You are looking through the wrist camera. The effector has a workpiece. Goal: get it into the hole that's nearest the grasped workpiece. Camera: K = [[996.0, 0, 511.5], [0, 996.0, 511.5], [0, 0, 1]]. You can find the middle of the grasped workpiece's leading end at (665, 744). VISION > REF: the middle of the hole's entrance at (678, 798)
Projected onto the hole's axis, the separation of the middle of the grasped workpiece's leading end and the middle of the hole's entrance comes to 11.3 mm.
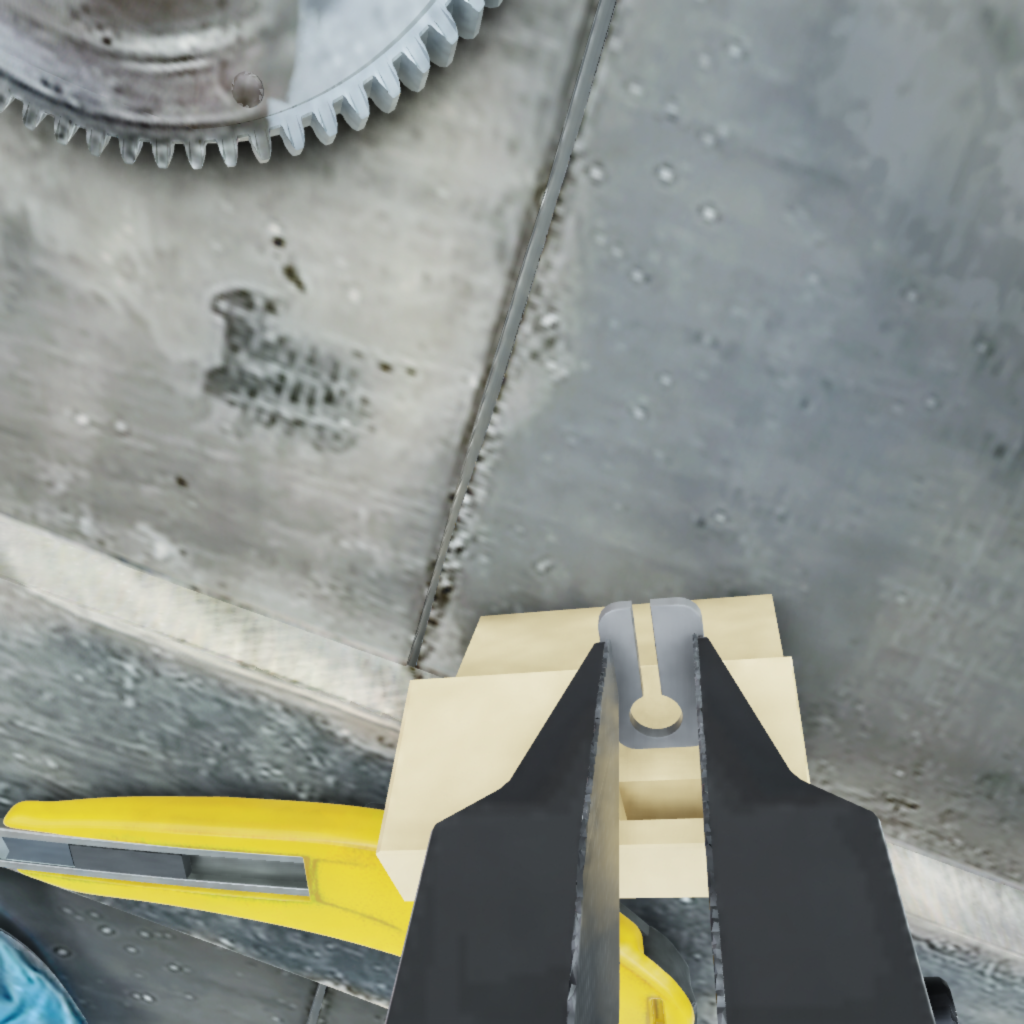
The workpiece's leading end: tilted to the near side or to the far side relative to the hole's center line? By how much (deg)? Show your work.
If it were straight, the workpiece would be seen about 34° from end-on
It's seen about 51° from end-on
Its back end leans 51 - 34 = 17° to the far side, so its leading end points to the near side
Answer: near side, 17°

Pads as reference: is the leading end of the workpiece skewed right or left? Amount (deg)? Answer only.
0°

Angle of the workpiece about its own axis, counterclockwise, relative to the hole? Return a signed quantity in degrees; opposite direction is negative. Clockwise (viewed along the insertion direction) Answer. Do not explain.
1
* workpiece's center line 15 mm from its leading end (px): (651, 634)
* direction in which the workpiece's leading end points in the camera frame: [0.17, 0.90, 0.41]
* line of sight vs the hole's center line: 31°
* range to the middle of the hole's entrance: 12.8 cm
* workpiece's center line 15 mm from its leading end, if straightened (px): (650, 664)
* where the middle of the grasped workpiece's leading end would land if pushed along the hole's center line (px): (675, 796)
